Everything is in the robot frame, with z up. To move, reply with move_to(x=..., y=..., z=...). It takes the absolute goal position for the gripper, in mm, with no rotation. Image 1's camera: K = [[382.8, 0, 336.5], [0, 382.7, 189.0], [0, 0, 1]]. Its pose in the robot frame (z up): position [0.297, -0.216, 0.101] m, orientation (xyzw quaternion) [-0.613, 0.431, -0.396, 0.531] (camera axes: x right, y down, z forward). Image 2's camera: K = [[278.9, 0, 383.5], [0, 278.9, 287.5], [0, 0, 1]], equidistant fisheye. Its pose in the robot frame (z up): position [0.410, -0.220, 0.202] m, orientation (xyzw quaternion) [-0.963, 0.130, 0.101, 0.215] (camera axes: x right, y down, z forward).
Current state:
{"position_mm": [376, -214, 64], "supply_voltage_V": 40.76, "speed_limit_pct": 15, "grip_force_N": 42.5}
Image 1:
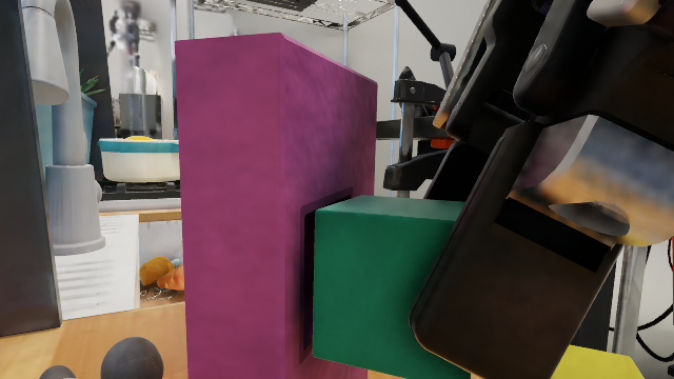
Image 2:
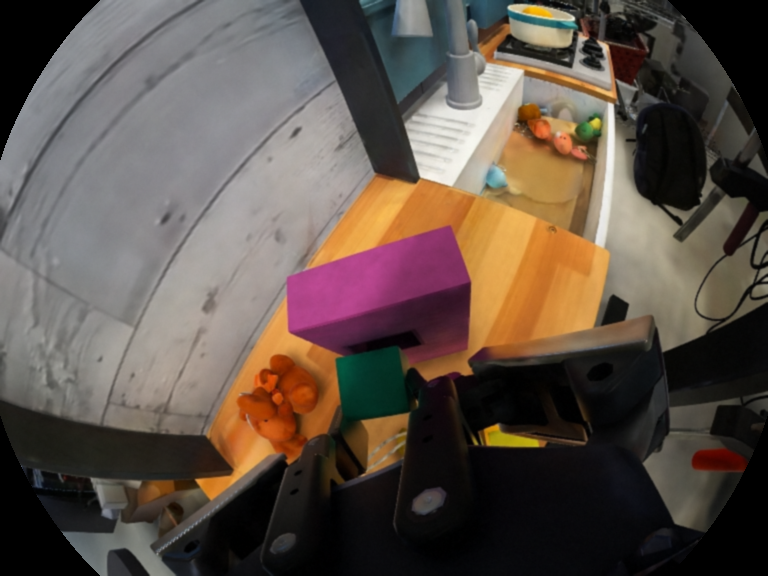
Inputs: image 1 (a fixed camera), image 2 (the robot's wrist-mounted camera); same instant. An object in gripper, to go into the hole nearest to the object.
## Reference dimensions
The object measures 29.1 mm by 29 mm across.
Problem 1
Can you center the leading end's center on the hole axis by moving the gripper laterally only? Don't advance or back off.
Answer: move_to(x=383, y=-214, z=62)
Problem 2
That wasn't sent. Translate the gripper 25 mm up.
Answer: move_to(x=376, y=-214, z=89)
